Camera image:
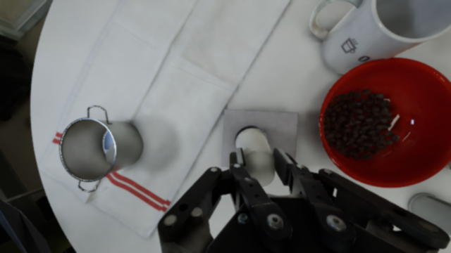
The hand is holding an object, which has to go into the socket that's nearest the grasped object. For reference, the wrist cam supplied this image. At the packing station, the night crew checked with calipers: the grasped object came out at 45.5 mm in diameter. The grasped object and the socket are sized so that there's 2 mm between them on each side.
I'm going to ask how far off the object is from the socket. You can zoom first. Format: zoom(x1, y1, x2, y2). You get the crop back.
zoom(200, 100, 300, 200)
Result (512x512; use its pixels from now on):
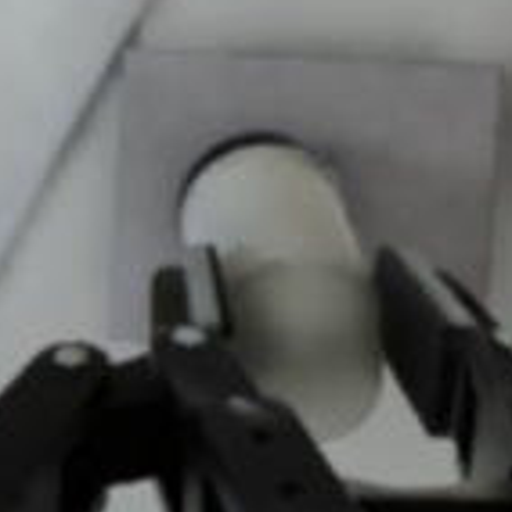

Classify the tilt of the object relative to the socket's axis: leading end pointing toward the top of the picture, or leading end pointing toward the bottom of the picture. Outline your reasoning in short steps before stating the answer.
Leading end at (262, 220)
50 mm back along its center line: (296, 328)
If it were straight, that would be at (275, 250)
The difference has a component of 80.7 px toward the bottom of the picture
At about 4.63 px/mm, that's 80.7 / 4.63 = 17.4 mm
Its back end leans asin(17.4 / 50) = 20° that way, so its leading end points toward the top of the picture
=> Up

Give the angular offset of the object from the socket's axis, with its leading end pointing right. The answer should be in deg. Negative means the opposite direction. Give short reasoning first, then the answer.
Leading end at (262, 220)
50 mm back along its center line: (296, 328)
If it were straight, that would be at (275, 250)
The difference has a component of 22.7 px right
At about 4.77 px/mm, that's 22.7 / 4.77 = 4.8 mm
Its back end leans asin(4.8 / 50) = 6° that way, so its leading end points left
=> -6

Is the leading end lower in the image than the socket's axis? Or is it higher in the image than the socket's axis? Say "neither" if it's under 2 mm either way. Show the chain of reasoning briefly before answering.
Leading end at (262, 220), socket at (261, 216)
Gap along the axis ≈ 9.4 mm
Pushed straight in, it lands at (260, 215)
Its miss has a component of 0.9 px toward the top of the picture
Scale that way ≈ 3.42 px/mm
Offset = 0.9 / 3.42 = 0.3 mm
=> neither

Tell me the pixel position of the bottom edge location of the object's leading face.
(257, 289)

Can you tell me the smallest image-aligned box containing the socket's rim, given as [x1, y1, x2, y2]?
[176, 131, 349, 301]

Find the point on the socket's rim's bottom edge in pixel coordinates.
(261, 301)

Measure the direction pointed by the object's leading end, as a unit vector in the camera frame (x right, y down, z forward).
[0.02, -0.37, 0.93]

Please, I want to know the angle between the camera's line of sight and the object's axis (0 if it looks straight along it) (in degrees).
29°

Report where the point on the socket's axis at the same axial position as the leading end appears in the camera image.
(263, 221)
